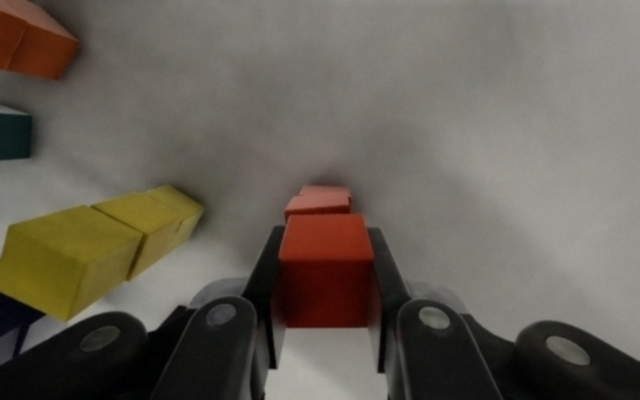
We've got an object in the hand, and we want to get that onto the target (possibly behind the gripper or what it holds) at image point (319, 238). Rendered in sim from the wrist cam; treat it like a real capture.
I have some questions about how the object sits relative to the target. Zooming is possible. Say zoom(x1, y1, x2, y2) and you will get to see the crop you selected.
zoom(240, 150, 400, 310)
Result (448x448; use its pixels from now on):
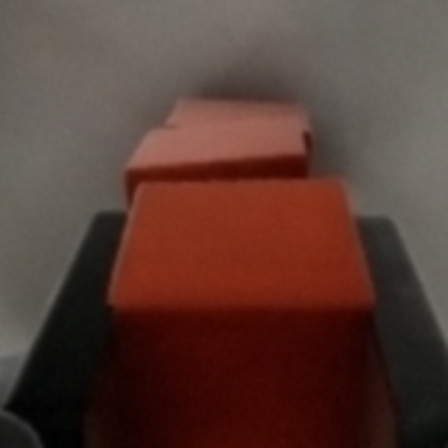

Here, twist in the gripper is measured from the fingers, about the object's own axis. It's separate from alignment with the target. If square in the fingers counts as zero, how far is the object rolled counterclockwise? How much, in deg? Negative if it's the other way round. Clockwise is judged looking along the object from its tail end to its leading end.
2

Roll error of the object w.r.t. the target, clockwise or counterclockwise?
clockwise

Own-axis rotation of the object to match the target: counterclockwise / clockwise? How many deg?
counterclockwise, 4°

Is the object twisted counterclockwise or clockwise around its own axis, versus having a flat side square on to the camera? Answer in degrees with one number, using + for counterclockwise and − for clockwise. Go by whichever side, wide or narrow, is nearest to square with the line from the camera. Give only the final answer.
2

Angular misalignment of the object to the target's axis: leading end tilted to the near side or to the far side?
near side

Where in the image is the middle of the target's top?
[223, 249]

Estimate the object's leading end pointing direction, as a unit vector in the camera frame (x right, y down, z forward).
[0.03, -0.41, 0.91]

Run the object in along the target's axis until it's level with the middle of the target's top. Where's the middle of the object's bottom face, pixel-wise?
[244, 245]

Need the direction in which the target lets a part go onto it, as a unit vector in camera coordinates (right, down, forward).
[0.05, -0.24, 0.97]

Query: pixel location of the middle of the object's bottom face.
[243, 265]

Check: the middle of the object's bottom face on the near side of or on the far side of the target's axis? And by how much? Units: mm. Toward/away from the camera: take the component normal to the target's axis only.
near side, 1 mm

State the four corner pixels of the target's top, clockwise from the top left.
[121, 169], [308, 152], [322, 325], [145, 338]

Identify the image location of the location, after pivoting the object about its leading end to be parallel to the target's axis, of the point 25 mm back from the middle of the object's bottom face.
[237, 368]

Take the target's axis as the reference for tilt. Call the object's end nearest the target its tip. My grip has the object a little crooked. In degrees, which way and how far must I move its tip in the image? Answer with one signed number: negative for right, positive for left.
-2°

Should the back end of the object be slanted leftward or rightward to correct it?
It should be slanted leftward.

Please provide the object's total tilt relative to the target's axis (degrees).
10°
